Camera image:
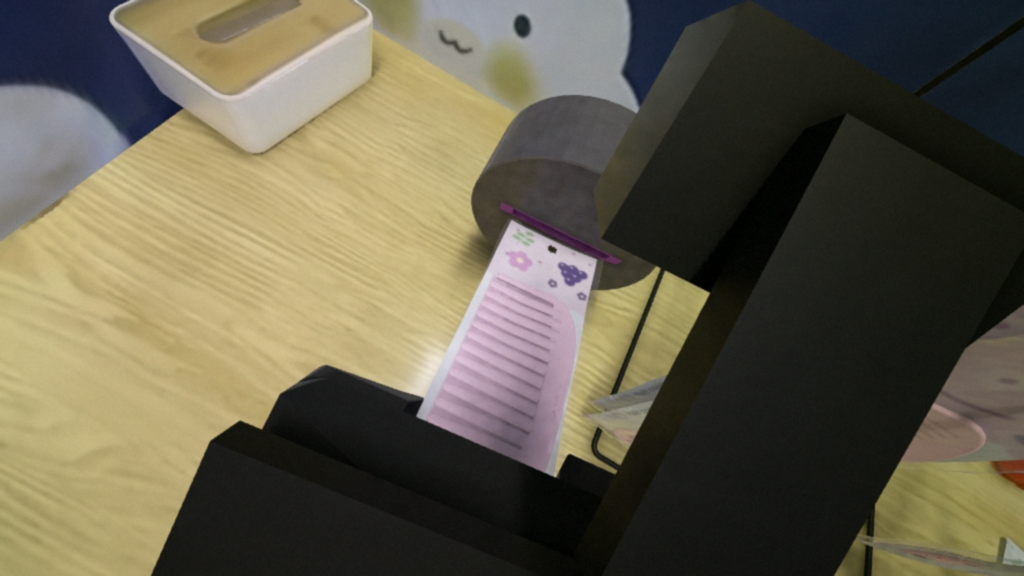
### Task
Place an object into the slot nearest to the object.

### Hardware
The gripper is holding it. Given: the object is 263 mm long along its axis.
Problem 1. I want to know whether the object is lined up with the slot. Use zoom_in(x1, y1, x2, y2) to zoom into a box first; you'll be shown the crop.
zoom_in(340, 190, 720, 570)
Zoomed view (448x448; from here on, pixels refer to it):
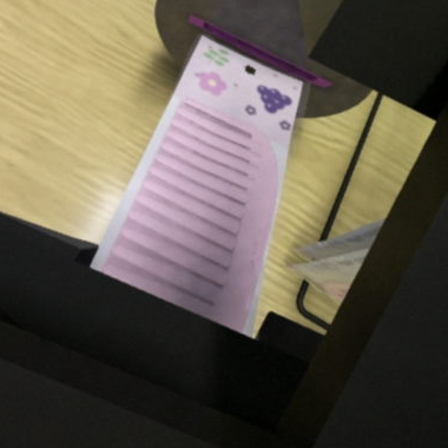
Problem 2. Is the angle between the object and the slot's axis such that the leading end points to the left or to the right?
Left
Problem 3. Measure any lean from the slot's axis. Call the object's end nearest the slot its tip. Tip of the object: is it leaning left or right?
Left.
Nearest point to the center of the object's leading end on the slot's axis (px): (257, 58)
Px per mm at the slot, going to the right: 1.9
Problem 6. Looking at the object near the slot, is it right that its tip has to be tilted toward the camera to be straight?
Yes
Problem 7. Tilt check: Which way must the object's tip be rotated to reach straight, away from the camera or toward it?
The tip must be rotated 19° toward the camera.
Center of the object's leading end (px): (254, 57)
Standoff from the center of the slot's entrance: 3.5 mm
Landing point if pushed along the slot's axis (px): (256, 52)
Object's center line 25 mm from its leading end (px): (245, 86)
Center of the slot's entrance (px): (259, 53)
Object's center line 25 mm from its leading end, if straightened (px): (238, 95)
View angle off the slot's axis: 54°
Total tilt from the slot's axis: 19°
